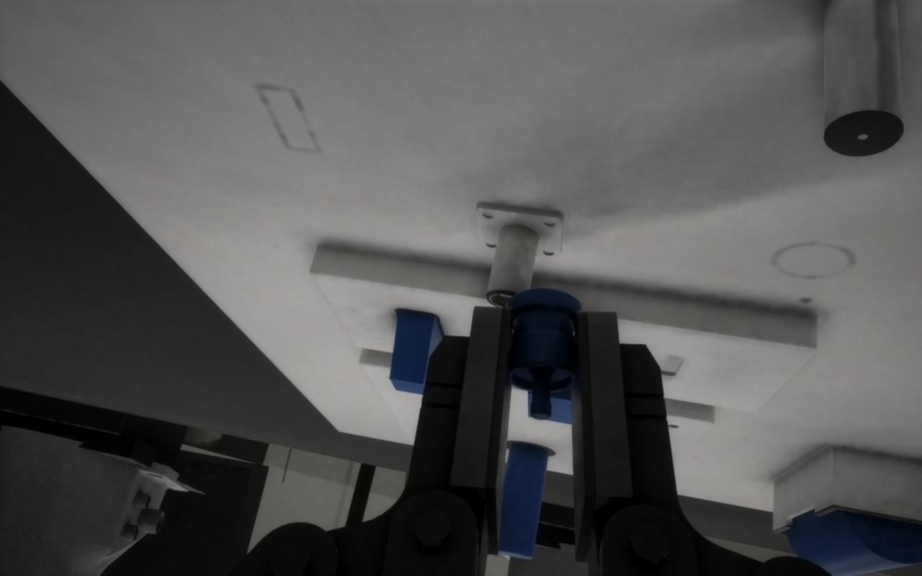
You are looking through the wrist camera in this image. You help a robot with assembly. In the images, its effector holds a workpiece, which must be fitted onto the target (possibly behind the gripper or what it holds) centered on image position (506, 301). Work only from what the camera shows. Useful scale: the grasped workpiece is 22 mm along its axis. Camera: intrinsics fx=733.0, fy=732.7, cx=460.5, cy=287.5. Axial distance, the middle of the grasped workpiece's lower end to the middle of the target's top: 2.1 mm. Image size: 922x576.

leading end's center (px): (543, 306)
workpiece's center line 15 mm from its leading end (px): (541, 379)
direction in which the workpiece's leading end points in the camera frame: [0.08, -0.86, 0.51]
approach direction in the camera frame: [0.20, -0.89, 0.40]
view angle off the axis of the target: 66.7°
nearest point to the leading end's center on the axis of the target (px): (504, 311)
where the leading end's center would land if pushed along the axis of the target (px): (545, 296)
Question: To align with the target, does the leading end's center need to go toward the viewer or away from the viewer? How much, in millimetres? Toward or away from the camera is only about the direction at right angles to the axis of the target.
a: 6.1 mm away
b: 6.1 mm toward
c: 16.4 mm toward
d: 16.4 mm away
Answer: a
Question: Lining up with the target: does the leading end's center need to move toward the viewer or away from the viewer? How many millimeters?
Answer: 6.1 mm away
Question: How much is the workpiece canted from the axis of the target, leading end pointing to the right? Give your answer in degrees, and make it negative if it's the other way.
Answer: -6.9
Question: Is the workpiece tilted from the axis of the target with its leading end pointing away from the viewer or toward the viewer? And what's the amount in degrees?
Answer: 6.5° away
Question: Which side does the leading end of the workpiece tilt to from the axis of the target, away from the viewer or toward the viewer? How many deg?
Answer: 6.5° away
